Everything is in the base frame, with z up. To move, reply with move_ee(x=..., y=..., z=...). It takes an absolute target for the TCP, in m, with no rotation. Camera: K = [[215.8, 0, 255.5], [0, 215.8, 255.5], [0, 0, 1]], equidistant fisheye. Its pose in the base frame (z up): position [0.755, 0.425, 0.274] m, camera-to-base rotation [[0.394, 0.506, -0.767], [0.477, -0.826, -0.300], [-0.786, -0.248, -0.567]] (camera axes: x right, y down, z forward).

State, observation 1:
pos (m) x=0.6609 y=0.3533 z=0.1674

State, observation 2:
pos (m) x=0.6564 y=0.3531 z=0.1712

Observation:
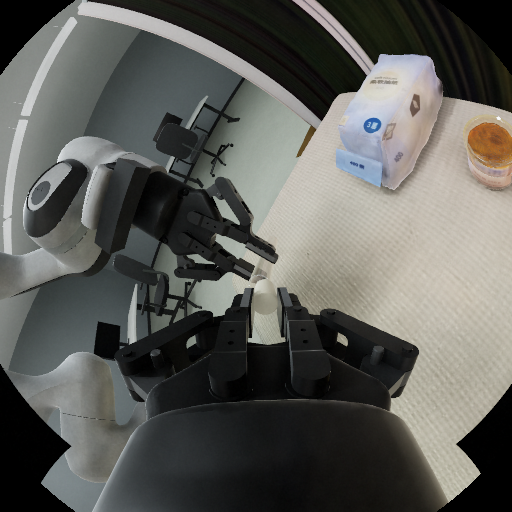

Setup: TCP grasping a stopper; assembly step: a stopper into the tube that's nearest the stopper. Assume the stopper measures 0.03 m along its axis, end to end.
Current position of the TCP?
x=0.6564 y=0.3531 z=0.1712

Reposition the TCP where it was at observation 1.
move_ee(x=0.6609, y=0.3533, z=0.1674)

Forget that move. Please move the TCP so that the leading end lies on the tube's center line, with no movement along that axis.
move_ee(x=0.6539, y=0.3497, z=0.1747)
